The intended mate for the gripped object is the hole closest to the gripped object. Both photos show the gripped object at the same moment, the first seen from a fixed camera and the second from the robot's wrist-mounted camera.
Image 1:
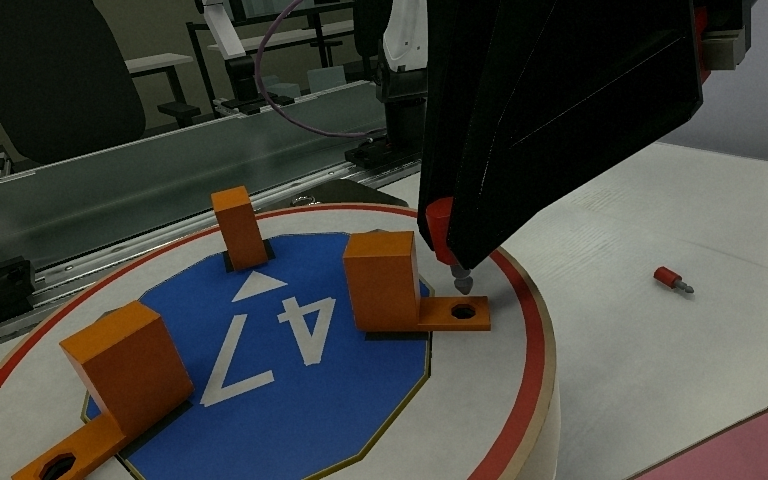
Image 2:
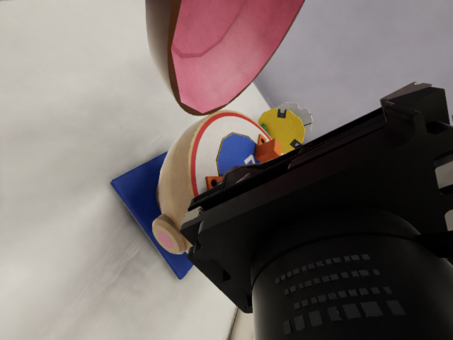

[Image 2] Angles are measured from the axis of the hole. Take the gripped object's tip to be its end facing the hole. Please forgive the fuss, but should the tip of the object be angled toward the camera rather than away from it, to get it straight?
No
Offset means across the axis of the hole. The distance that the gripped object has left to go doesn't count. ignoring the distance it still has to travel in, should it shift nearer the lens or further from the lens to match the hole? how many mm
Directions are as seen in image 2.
further from the lens, 1.6 mm
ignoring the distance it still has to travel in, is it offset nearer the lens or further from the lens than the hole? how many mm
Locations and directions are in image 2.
nearer the lens, 1.6 mm
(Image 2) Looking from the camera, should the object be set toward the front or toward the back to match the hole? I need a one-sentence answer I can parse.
It should be set toward the back.
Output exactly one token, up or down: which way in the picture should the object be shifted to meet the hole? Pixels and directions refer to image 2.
up
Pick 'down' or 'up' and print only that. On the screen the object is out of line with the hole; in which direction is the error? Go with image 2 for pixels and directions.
down
